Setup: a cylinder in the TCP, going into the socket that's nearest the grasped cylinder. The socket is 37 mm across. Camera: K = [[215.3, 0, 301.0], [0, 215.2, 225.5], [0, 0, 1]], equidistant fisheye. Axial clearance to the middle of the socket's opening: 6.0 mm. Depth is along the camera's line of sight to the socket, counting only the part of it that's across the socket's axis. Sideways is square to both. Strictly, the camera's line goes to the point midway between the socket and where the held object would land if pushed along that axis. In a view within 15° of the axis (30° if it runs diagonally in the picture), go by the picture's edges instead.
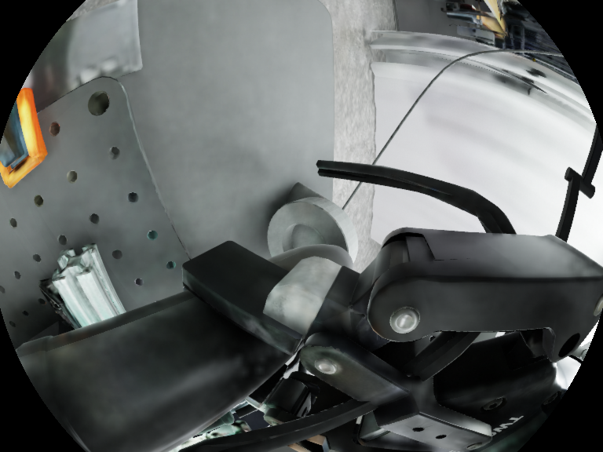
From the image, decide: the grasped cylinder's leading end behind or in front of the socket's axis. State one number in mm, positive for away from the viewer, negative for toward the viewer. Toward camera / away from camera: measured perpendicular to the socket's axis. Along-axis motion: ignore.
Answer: -17
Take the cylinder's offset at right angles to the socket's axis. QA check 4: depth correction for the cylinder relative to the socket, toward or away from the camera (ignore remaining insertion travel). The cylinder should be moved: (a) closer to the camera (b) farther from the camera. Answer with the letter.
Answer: b
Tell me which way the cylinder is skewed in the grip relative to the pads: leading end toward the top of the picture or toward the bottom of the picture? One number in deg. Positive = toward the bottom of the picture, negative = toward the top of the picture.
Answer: 1
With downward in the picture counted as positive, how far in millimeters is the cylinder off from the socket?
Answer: +21 mm
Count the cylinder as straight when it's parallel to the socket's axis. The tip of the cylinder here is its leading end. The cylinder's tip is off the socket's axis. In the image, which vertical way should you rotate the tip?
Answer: Up
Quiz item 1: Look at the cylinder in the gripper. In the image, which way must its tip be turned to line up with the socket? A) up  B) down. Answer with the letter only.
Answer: A
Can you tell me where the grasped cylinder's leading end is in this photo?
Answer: [335, 264]
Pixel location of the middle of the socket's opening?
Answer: [303, 248]
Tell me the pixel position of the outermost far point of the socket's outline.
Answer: [288, 261]
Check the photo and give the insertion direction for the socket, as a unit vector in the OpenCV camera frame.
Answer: [0.53, -0.26, 0.80]
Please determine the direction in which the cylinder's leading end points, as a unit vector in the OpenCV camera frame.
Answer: [0.55, -0.16, 0.82]
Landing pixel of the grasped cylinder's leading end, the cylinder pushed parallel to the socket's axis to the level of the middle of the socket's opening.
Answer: [339, 260]
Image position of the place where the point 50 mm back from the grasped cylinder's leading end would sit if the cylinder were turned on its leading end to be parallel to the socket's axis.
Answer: [289, 308]
